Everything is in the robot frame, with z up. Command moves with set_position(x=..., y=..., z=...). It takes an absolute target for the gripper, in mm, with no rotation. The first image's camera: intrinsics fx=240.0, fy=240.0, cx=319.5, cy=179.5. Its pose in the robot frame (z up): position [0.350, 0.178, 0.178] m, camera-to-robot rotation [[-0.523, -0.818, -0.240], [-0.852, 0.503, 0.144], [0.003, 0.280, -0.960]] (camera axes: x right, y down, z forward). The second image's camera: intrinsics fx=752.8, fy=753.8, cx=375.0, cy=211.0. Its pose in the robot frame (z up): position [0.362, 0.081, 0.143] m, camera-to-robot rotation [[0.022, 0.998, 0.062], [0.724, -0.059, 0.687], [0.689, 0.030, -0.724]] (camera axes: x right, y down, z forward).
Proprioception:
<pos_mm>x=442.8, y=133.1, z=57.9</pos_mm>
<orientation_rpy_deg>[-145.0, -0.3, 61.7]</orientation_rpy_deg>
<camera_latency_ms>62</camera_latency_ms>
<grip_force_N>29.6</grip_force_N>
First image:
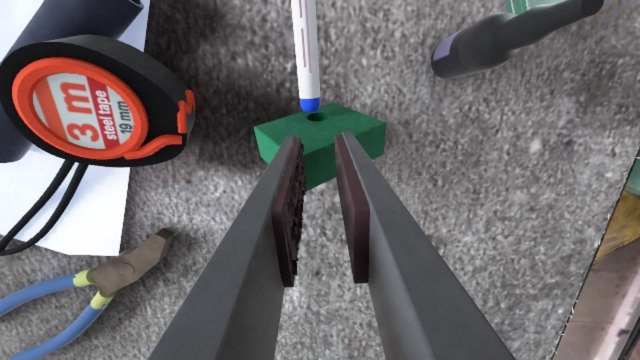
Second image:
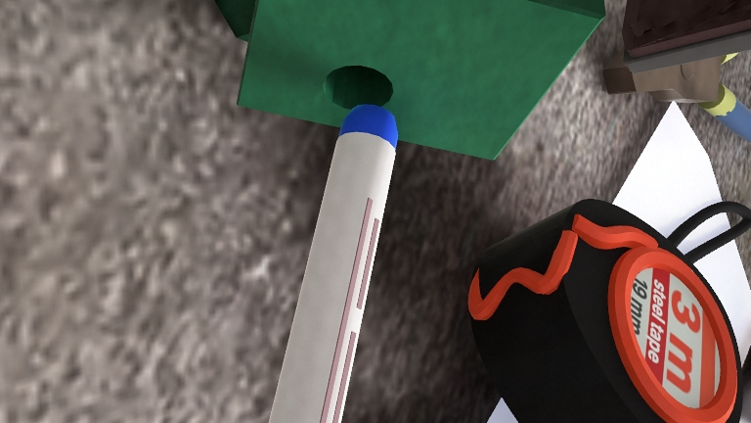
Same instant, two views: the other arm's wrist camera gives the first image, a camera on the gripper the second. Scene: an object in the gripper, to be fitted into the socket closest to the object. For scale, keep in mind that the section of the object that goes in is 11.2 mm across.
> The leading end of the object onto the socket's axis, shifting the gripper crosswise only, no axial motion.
set_position(x=441.3, y=129.4, z=56.9)
